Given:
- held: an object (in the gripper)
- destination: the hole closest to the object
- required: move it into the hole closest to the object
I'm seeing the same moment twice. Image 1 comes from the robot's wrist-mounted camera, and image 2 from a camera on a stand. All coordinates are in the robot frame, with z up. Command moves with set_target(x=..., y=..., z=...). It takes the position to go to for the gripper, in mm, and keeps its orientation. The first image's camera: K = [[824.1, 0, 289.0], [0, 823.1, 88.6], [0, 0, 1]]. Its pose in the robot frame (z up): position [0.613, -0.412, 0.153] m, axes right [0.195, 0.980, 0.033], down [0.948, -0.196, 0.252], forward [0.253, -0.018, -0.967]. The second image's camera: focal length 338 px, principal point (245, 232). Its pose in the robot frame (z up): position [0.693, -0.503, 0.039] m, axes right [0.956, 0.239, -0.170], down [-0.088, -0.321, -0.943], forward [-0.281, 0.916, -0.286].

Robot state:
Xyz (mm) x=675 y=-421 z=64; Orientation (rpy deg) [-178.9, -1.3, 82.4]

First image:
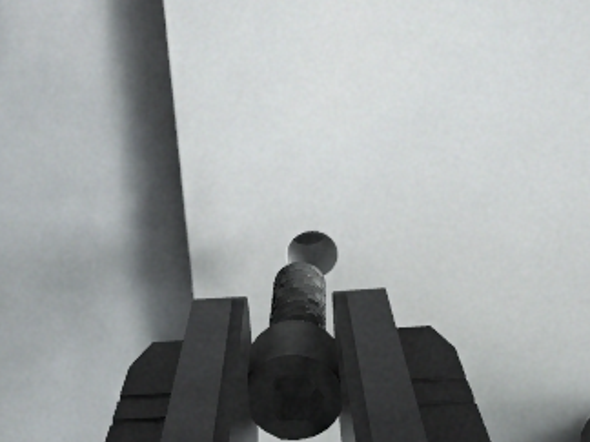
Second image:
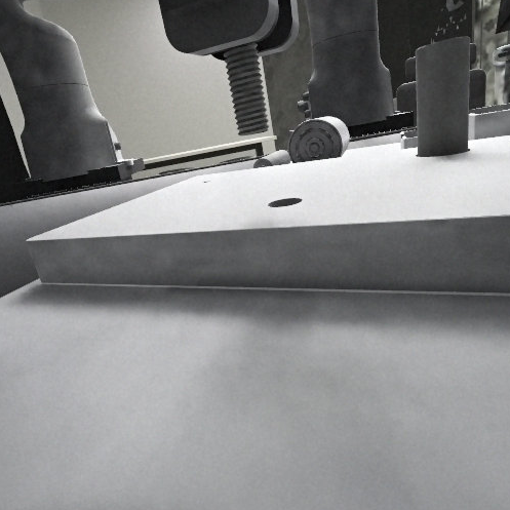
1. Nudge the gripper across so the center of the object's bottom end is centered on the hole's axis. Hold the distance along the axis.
set_target(x=680, y=-419, z=64)

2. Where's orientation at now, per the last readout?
[-178.9, -1.3, 82.4]

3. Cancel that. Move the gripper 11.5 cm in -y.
set_target(x=675, y=-536, z=64)
